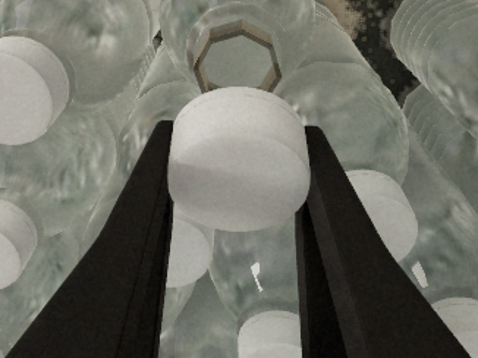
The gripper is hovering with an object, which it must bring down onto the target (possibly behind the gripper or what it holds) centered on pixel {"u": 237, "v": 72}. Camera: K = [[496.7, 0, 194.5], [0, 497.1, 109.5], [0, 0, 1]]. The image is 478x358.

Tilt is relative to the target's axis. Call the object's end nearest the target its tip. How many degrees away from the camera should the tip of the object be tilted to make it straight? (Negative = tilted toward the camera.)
14°

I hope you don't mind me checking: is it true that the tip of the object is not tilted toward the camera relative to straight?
No

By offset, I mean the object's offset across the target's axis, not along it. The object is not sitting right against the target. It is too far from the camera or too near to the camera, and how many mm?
Too far from the camera, by 5.3 mm.
